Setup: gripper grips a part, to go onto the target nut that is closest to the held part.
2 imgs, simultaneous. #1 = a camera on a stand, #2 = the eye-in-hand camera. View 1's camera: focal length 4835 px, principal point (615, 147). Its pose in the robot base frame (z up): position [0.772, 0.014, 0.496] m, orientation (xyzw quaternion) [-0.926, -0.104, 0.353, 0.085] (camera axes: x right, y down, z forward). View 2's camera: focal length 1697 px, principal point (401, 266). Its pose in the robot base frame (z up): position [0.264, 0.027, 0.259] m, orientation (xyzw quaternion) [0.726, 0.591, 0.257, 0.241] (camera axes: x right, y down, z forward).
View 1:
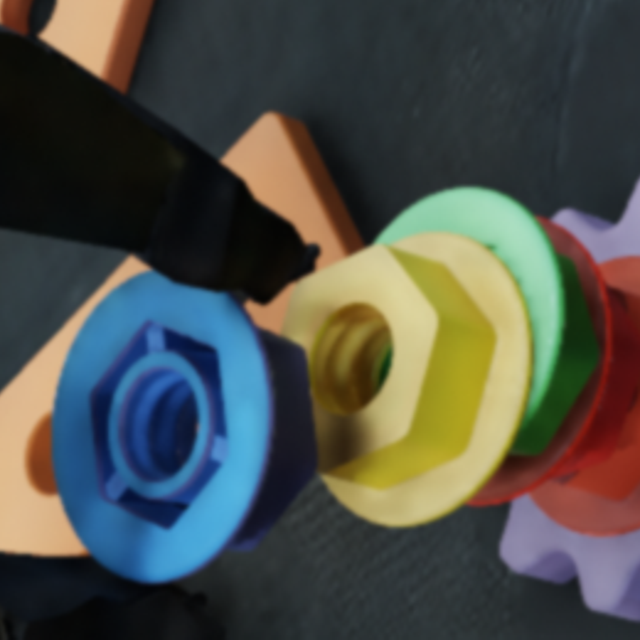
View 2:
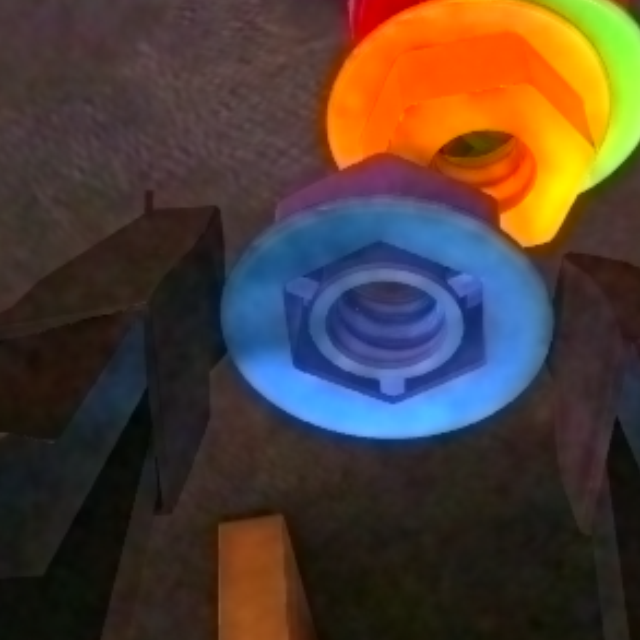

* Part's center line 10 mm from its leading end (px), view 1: (172, 425)
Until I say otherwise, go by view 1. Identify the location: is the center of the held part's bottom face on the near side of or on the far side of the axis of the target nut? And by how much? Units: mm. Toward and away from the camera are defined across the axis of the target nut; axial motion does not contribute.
Far side, 1.9 mm
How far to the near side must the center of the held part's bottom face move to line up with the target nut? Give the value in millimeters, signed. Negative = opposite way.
1.9
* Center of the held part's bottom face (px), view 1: (237, 432)
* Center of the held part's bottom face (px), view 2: (390, 248)
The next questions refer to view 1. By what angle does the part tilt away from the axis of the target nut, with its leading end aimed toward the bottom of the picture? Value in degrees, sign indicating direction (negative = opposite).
-7
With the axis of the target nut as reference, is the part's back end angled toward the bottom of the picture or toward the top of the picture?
Down
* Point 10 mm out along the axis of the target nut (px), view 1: (289, 340)
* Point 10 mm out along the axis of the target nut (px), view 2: (493, 232)
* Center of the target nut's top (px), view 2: (482, 177)
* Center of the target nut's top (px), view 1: (349, 358)
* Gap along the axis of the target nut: 11.9 mm
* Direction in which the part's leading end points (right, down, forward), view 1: [0.66, 0.12, 0.74]
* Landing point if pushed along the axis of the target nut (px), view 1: (310, 452)
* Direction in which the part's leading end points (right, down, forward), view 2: [0.03, -0.67, 0.74]
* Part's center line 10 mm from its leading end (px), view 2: (387, 311)
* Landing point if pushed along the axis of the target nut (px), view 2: (381, 181)
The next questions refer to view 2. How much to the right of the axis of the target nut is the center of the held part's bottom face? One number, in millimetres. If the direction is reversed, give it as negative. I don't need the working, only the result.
-11.4
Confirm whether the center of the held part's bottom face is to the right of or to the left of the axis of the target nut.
Left
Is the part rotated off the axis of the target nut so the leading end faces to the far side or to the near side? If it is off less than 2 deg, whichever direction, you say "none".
none
